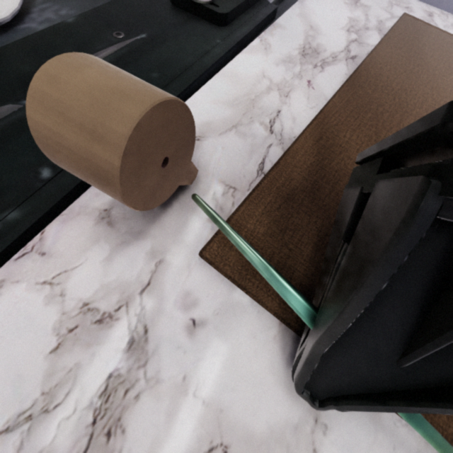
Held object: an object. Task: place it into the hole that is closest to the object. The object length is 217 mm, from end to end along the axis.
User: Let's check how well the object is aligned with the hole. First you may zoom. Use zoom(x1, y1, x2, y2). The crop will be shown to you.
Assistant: zoom(130, 140, 230, 240)
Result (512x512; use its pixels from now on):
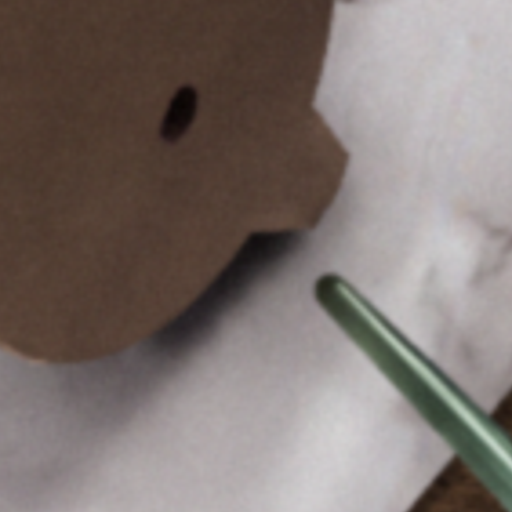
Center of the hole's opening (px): (180, 115)
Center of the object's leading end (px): (319, 279)
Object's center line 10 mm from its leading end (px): (402, 361)
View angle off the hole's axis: 60 deg
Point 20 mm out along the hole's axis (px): (393, 232)
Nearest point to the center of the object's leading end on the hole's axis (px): (340, 203)
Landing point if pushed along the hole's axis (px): (168, 195)

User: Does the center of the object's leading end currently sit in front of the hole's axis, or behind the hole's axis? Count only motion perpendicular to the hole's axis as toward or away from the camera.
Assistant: Behind

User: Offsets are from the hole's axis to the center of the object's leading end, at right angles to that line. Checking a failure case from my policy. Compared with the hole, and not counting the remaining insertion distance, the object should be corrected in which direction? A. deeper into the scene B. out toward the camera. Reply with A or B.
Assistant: B

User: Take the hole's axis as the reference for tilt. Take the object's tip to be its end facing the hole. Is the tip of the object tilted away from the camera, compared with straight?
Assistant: Yes

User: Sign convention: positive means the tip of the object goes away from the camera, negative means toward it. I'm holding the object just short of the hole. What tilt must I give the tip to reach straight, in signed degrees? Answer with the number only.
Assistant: -5

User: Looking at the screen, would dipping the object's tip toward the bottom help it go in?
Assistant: Yes

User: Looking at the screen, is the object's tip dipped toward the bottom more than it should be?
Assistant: No
